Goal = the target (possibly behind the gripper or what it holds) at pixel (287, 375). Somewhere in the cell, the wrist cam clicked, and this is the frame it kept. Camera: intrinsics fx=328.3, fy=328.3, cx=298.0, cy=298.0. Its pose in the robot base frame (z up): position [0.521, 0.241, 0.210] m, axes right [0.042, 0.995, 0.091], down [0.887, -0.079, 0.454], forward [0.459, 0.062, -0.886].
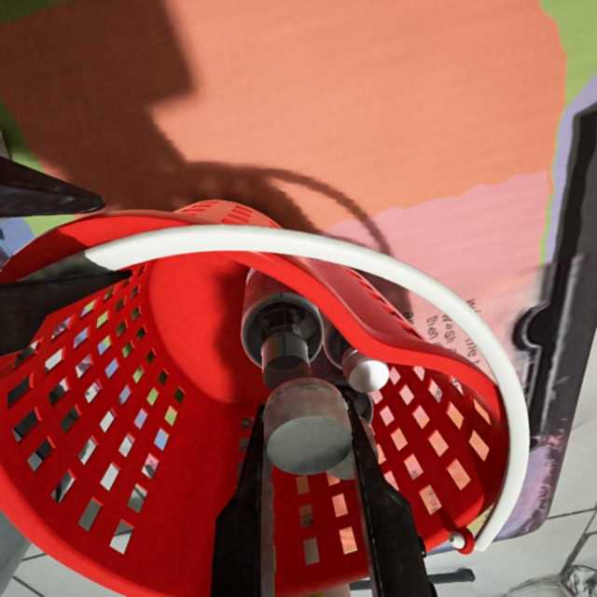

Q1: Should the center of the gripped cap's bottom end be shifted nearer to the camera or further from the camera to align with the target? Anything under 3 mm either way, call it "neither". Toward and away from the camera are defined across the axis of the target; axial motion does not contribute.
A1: further
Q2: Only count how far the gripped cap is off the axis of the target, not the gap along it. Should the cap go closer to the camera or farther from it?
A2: Farther
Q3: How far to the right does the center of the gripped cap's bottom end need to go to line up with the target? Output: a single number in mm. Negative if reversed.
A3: -5.2
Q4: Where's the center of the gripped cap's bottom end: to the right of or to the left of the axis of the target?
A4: right
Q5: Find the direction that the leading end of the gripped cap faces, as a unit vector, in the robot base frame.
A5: [0.00, 0.01, -1.00]
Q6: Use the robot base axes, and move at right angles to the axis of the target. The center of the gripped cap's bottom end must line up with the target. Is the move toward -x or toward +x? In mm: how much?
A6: +x, 5.1 mm
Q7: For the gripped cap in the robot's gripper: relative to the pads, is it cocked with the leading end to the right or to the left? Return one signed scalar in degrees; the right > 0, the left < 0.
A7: -3
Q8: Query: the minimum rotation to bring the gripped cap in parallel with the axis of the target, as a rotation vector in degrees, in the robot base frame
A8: [-1, 0, 0]
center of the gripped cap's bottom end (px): [304, 407]
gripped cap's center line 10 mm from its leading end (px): [307, 430]
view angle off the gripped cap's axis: 46°
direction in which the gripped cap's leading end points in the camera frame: [-0.08, -0.46, 0.89]
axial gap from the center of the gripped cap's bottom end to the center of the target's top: 23.5 mm
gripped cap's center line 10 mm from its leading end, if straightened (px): [307, 430]
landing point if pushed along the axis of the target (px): [298, 364]
